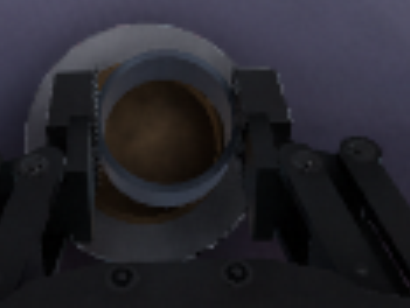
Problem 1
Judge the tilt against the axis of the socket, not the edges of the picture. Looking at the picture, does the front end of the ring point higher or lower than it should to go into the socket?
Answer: lower

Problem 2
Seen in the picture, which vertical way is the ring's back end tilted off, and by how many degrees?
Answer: Up, 6°

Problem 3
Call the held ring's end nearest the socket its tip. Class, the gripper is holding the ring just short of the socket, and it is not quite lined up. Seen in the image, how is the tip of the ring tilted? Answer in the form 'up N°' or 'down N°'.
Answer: down 6°

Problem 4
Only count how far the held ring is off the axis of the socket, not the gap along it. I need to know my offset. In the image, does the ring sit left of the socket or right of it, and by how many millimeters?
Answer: Right of it, 4.1 mm

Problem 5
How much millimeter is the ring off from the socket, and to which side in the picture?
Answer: 4.1 mm to the right

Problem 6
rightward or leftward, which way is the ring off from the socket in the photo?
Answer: rightward
